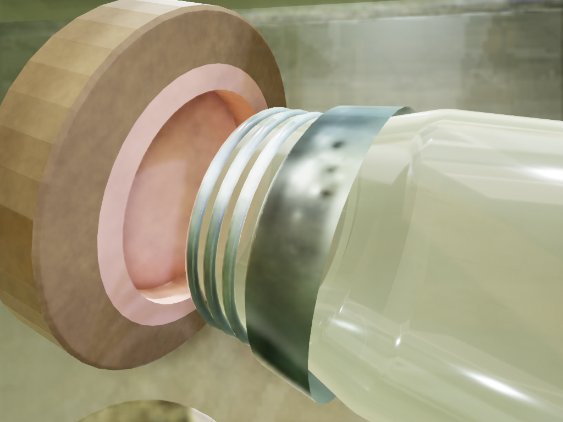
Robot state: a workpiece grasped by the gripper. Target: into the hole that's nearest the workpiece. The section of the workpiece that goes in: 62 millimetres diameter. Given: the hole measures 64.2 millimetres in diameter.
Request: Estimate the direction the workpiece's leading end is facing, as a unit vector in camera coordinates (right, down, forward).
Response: [-0.85, -0.25, 0.47]
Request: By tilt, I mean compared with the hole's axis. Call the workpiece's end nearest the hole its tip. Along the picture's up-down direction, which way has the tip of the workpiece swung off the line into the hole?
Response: Downward
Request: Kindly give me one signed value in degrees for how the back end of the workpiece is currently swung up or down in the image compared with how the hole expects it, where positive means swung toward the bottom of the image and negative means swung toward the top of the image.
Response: -2.3°
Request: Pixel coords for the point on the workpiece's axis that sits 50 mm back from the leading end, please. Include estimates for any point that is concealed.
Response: x=457, y=282
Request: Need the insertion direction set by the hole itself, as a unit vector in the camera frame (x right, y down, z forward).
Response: [-0.88, -0.31, 0.35]
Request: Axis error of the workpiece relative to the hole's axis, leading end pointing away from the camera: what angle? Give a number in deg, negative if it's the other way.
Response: 7.6
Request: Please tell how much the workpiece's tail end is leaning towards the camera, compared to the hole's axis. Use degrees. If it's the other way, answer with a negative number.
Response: 7.6
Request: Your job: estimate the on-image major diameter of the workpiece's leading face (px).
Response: 230 px
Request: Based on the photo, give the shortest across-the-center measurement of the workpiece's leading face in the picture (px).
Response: 119 px
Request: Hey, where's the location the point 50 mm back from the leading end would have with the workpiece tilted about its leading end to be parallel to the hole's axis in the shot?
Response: x=452, y=290
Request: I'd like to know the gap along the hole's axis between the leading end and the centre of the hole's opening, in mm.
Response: 18.8 mm
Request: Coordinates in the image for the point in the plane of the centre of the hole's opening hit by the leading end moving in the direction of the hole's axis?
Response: x=210, y=200
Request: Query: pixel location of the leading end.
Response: x=265, y=221
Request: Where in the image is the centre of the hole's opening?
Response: x=210, y=201
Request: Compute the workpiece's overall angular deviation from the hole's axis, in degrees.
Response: 8.0°
